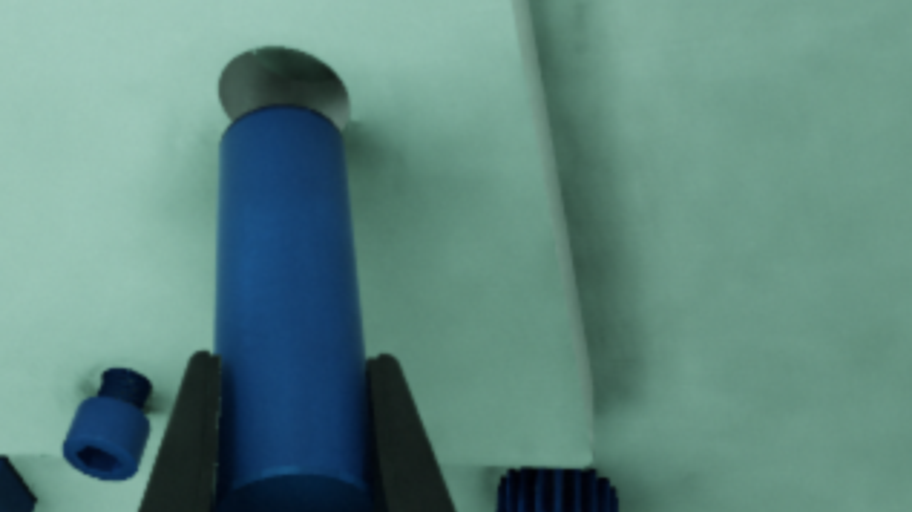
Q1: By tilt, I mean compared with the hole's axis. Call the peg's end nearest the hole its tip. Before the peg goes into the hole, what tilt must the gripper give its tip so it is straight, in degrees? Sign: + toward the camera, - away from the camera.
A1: +4°

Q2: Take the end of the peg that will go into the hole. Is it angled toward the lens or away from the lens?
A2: Away from the lens

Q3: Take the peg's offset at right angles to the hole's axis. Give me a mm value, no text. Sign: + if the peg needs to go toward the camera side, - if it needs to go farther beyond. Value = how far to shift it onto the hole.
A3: 4.1

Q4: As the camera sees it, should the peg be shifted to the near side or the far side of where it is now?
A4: the near side

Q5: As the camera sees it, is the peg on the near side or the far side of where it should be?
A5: the far side

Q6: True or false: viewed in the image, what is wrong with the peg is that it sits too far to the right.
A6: True

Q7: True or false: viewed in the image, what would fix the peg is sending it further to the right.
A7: False

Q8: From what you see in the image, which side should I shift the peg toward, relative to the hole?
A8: The left

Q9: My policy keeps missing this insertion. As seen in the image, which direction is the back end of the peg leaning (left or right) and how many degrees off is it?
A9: Right, 12 degrees
